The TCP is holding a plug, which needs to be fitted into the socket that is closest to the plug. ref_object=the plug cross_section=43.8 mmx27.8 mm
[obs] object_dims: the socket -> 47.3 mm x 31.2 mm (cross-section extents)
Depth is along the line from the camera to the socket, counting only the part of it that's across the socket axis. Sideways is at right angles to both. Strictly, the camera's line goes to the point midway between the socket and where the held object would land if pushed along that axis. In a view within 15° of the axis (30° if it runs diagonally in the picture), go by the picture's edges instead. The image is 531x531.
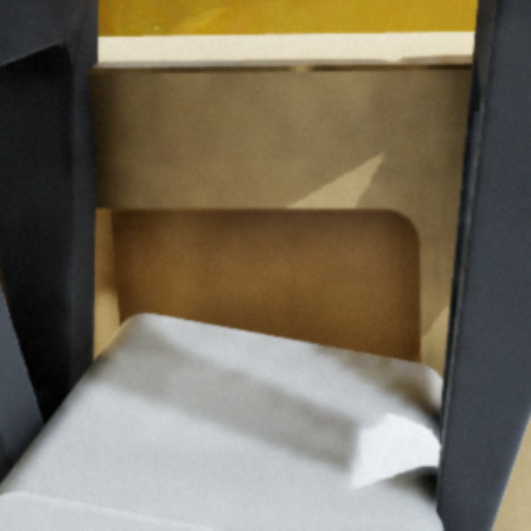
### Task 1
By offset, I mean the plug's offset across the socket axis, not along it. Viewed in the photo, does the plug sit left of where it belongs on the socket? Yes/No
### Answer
No

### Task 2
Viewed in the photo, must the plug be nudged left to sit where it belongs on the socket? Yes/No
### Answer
Yes

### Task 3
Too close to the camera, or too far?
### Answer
Too far.

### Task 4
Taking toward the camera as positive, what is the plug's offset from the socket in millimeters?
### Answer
-12.5 mm

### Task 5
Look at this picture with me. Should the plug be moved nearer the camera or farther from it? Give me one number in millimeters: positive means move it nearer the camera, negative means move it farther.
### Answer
+12.5 mm

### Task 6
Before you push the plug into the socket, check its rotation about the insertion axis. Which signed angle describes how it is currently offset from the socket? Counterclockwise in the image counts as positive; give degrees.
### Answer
-10.6°

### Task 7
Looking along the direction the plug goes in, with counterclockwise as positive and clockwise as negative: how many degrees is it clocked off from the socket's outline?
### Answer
-10.6°

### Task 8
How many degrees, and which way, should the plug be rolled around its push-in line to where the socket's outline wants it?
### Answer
10.6° counterclockwise.
